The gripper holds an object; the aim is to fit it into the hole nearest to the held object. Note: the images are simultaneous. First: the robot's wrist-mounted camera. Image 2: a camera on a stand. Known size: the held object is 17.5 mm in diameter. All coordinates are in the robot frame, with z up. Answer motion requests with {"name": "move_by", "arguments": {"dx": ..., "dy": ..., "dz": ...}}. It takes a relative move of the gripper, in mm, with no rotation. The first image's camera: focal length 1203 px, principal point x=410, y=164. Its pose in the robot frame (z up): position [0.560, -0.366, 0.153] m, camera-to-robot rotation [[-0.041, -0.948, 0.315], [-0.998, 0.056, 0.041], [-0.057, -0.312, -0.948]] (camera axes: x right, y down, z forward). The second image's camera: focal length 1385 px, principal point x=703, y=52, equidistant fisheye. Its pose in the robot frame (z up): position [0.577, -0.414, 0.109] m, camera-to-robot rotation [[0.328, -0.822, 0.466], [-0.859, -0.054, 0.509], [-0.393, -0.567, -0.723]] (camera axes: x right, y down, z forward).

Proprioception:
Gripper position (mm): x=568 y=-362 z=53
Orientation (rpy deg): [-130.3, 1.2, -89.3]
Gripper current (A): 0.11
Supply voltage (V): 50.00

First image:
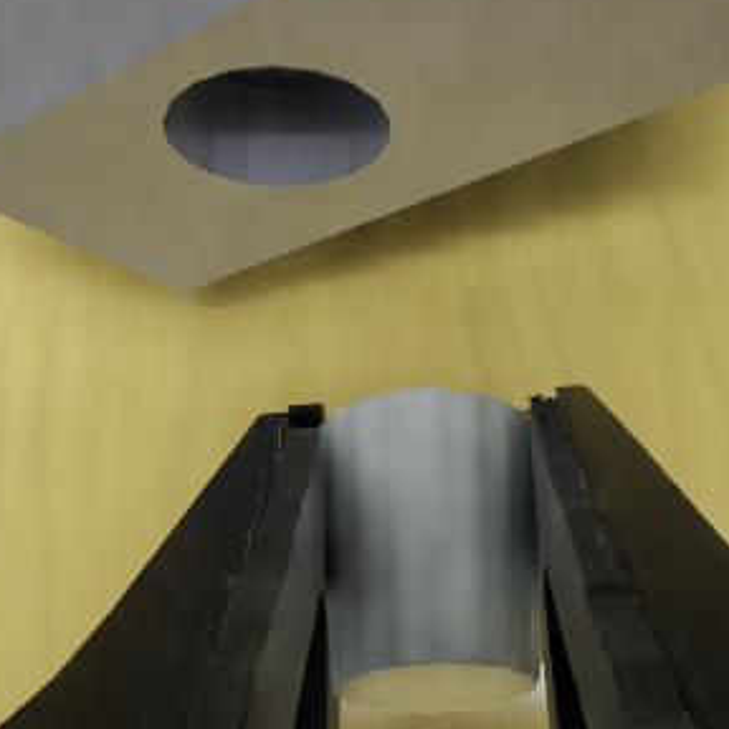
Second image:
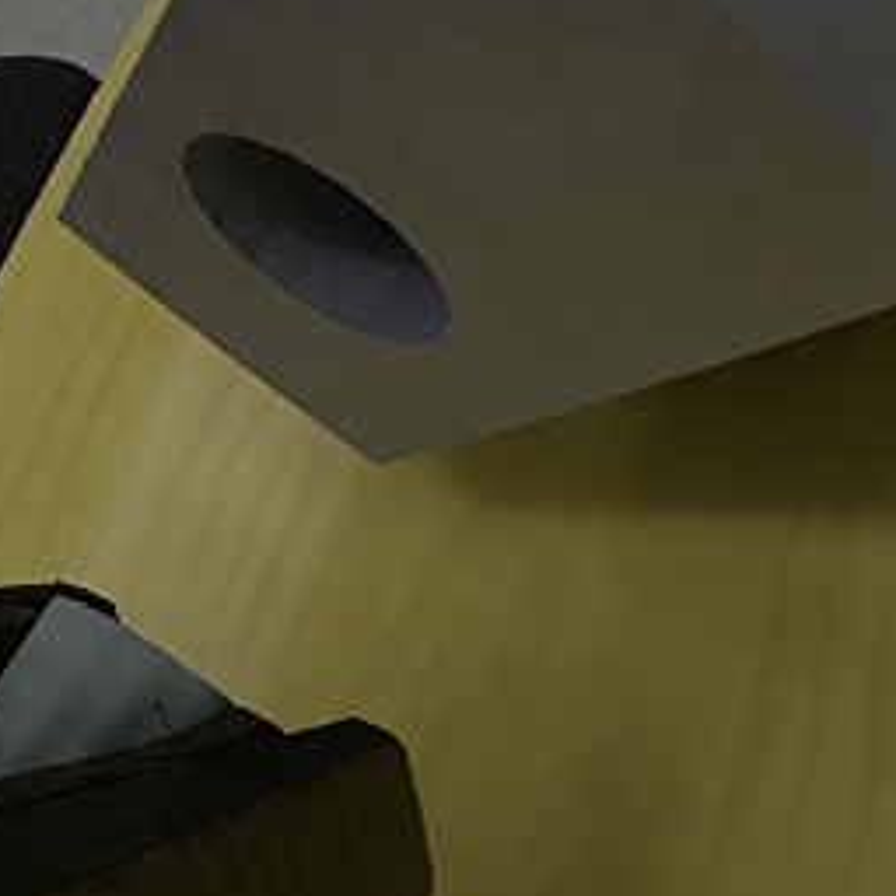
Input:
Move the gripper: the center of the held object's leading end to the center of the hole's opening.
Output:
{"name": "move_by", "arguments": {"dx": 28, "dy": 13, "dz": -6}}
